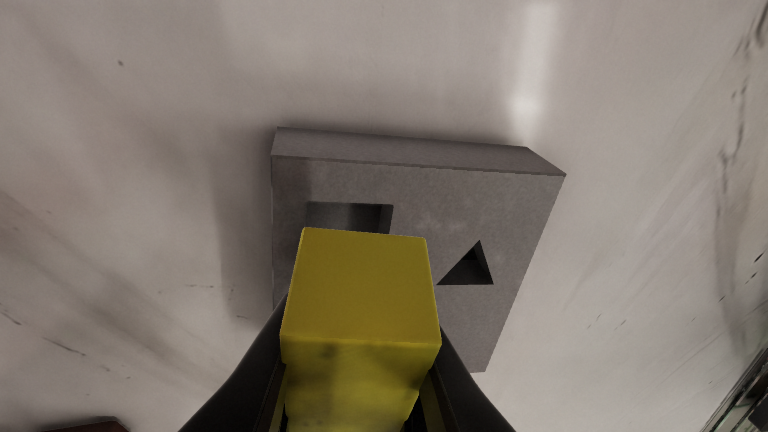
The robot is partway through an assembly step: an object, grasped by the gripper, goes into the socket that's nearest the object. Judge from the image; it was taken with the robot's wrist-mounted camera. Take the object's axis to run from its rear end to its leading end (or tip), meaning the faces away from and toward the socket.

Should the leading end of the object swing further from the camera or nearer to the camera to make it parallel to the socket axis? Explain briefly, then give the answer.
If it were straight, the object would be seen about 44° from end-on
It's seen about 54° from end-on
Its rear end leans 54 - 44 = 10° further from the camera, so its leading end points nearer to the camera
=> further
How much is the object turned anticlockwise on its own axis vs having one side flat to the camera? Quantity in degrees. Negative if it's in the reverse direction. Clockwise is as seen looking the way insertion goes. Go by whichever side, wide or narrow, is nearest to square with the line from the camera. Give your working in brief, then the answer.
Across its leading end, its midline runs from [302, 299] to [405, 306]
Square to the camera, that would run from [302, 301] to [405, 304]
So it's rolled about 4° clockwise
=> -4
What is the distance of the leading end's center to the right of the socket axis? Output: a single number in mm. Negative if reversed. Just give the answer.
2.2
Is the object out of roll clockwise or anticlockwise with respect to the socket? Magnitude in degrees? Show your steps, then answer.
Across its leading end, its midline runs from [302, 299] to [405, 306]
Matched to the socket, that would run from [302, 299] to [405, 307]
So it's rolled about 1° anticlockwise
=> anticlockwise, 1 deg
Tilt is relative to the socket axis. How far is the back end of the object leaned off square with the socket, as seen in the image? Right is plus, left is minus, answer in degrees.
-9°
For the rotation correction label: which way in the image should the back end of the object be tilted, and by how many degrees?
Right, 9°
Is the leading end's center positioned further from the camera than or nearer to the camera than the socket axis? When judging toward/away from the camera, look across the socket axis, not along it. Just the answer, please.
nearer
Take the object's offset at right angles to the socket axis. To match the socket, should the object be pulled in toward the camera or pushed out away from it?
Pushed out
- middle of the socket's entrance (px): [343, 270]
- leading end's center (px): [354, 303]
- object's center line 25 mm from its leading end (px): [350, 390]
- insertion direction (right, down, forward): [-0.18, -0.50, 0.85]
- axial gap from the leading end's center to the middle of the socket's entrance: 31.4 mm
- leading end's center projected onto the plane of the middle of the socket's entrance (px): [345, 242]
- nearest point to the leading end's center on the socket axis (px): [351, 335]
